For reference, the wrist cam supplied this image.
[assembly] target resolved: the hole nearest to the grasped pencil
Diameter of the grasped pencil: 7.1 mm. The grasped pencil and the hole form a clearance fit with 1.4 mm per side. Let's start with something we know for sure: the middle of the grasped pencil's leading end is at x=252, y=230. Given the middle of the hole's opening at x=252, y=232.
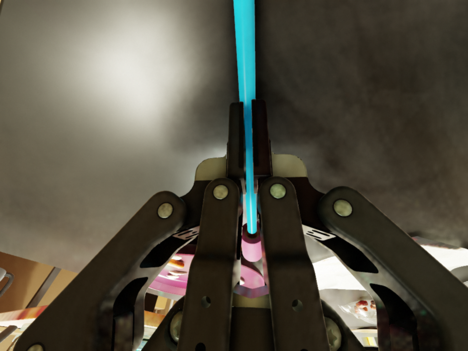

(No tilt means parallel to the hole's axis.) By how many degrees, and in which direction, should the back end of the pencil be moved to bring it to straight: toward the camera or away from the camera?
7°, toward the camera
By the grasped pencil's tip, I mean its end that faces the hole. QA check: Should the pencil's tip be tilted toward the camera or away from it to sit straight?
The tip should be tilted 7° away from the camera.
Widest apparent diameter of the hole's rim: 13 px
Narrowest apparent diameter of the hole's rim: 12 px
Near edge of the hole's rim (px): x=252, y=238
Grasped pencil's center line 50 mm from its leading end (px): x=250, y=180
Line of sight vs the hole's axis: 28 deg
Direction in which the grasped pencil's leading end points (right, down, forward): [0.08, 0.78, 0.62]
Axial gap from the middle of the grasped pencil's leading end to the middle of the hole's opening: 0.0037 m
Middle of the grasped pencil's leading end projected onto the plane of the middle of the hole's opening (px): x=252, y=232
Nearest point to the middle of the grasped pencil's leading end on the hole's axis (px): x=251, y=229
